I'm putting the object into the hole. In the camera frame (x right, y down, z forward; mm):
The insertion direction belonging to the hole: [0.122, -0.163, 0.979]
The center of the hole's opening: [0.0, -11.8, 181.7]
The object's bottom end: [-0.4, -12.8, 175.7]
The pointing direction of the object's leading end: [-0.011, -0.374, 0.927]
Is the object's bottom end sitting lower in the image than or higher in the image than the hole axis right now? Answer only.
higher
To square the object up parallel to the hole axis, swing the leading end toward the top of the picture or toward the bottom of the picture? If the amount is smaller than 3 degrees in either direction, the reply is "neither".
down
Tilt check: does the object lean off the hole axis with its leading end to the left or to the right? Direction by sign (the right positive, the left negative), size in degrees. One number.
-8
